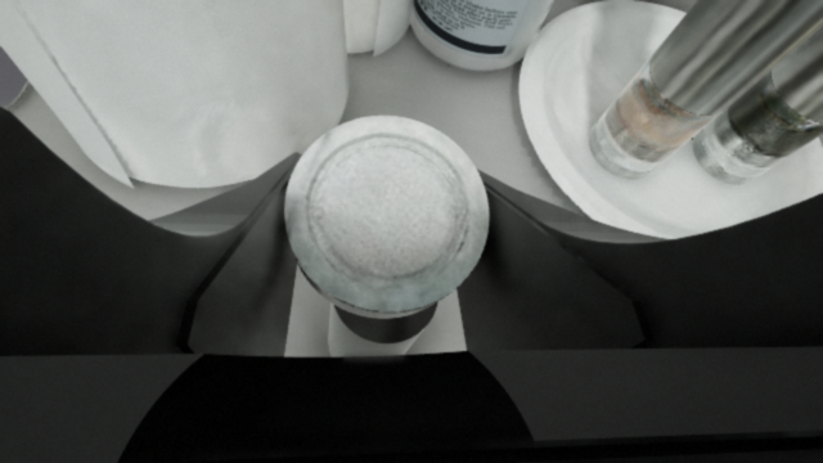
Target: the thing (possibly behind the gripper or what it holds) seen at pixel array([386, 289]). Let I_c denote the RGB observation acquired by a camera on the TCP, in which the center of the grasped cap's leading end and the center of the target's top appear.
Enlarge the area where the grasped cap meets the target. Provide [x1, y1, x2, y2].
[140, 63, 540, 463]
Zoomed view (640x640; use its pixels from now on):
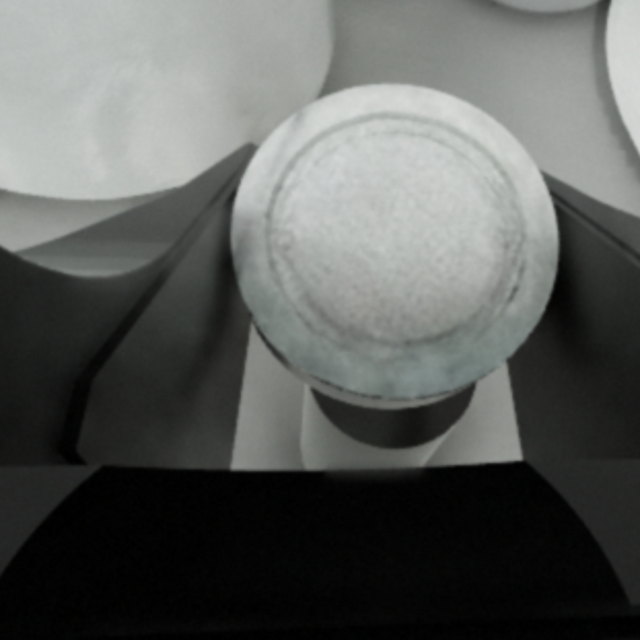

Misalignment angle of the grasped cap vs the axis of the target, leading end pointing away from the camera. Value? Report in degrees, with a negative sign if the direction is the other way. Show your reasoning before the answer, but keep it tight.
Leading end at [390, 260]
10 mm back along its center line: [397, 239]
If it were straight, that would be at [399, 226]
The difference has a component of 11.9 px towards the camera
At about 7.03 px/mm, that's 11.9 / 7.03 = 1.7 mm
Its upper end leans asin(1.7 / 10) = 10° that way, so its leading end points away from the camera
So: 10

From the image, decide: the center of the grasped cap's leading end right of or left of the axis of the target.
Left

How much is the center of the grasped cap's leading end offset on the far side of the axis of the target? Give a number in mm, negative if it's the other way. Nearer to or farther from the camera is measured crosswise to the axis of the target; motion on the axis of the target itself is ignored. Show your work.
Leading end at [390, 260], target at [393, 362]
Gap along the axis ≈ 79.1 mm
Pushed straight on, it lands at [349, 408]
Its miss has a component of 56.7 px towards the camera
Scale that way ≈ 4.21 px/mm
Offset = 56.7 / 4.21 = 13.5 mm
So: -13.5

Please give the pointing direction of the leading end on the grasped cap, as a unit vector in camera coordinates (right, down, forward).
[-0.14, 0.25, 0.96]

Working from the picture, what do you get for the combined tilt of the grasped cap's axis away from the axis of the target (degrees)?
10°

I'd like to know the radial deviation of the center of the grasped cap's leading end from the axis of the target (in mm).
14.9 mm
